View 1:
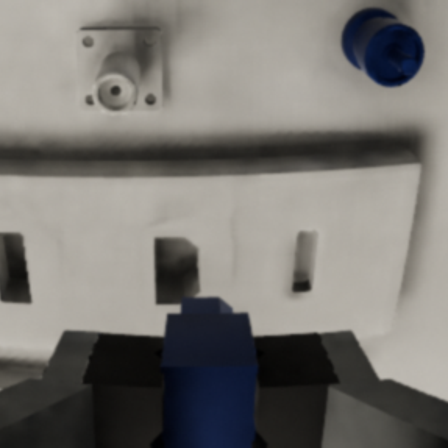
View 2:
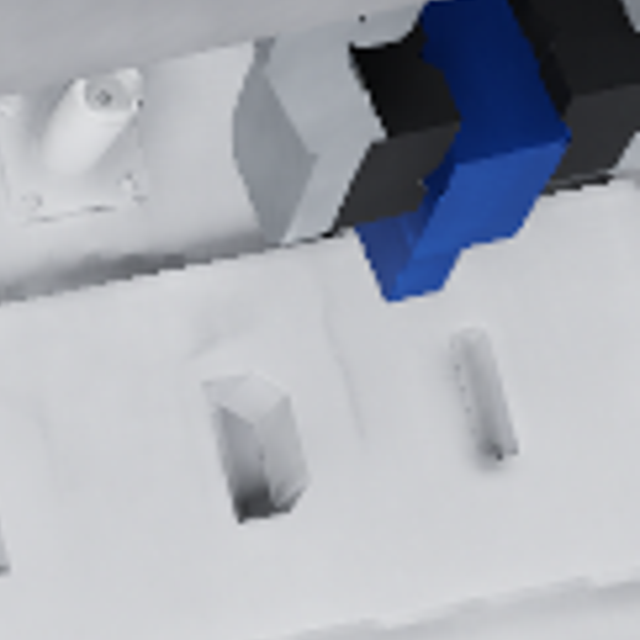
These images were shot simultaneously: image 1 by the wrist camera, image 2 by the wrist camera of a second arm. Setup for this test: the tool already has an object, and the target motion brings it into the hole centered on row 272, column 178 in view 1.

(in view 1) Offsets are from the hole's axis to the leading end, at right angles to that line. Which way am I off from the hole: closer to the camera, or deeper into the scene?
Closer to the camera.
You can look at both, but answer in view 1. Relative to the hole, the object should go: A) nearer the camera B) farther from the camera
B
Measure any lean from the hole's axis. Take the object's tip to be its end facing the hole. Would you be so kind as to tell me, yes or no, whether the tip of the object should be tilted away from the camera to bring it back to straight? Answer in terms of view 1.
No
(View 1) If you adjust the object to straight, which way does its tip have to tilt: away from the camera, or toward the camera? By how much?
Toward the camera, 14 degrees
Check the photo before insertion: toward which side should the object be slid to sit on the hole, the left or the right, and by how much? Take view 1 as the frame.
The left, 4 mm
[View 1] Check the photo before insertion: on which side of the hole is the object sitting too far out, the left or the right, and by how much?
The right, 4 mm
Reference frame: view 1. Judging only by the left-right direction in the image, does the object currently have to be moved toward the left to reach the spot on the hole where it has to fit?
Yes
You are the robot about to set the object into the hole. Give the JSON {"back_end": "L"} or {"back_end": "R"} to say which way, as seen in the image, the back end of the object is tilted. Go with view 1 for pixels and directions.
{"back_end": "L"}
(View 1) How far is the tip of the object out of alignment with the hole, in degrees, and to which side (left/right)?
3 degrees, right
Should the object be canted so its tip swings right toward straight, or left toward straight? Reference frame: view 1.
Left
